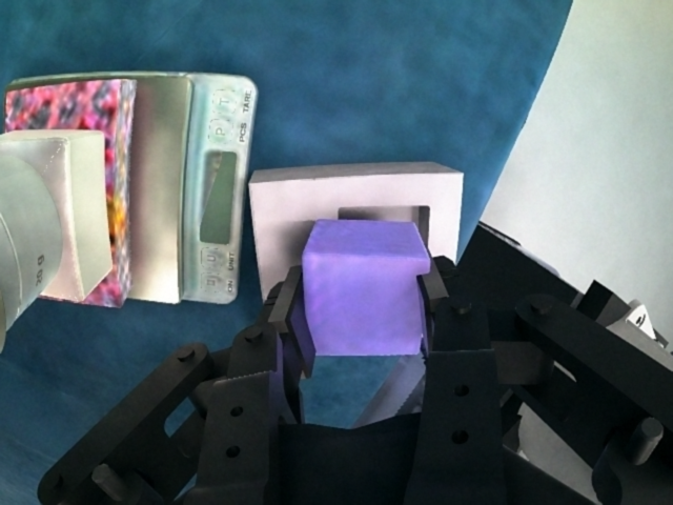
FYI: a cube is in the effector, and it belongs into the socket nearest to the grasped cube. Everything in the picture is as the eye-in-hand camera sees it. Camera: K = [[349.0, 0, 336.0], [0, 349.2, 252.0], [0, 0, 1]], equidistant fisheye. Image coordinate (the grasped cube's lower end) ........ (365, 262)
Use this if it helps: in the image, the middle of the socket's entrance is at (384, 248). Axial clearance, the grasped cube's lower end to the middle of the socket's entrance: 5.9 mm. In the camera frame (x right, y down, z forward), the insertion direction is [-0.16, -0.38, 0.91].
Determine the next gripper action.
Swing the cube's rear end 13 deg to the right, pivoting on its leading end. Shift the cube 9.5 mm to the right and 2.6 mm toward the top of the picture. Then push it straight in.

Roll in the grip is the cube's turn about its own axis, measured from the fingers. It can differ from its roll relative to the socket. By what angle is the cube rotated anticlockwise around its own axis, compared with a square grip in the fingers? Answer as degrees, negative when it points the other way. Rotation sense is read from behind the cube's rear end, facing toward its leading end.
-10

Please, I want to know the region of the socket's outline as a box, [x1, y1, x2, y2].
[336, 202, 431, 294]

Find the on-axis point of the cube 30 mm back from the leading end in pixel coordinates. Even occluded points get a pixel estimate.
(365, 302)

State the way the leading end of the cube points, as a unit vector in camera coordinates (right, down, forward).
[0.07, -0.40, 0.92]

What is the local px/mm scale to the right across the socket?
2.3

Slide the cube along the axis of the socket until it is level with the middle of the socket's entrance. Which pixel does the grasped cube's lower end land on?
(362, 256)

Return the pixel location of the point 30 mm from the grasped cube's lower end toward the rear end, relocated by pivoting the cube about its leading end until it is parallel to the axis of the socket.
(387, 300)

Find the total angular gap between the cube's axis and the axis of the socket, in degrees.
13 deg
